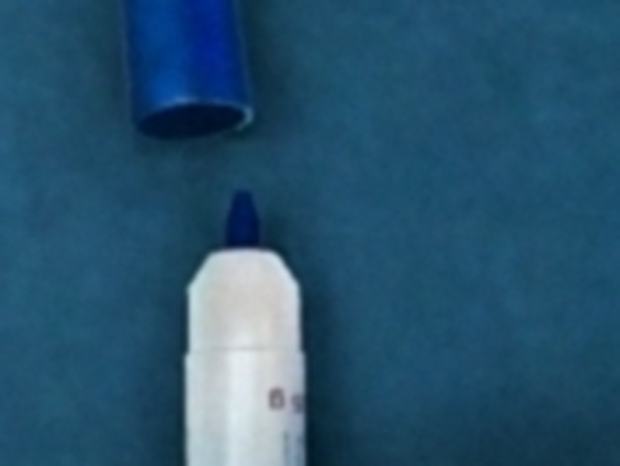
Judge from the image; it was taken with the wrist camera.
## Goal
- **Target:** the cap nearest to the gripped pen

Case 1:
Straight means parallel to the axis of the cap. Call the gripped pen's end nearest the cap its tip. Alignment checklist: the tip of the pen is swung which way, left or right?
right

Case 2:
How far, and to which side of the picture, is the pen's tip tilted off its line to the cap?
5° to the right

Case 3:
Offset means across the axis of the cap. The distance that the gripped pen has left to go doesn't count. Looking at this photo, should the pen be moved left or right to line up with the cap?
It should be moved left.
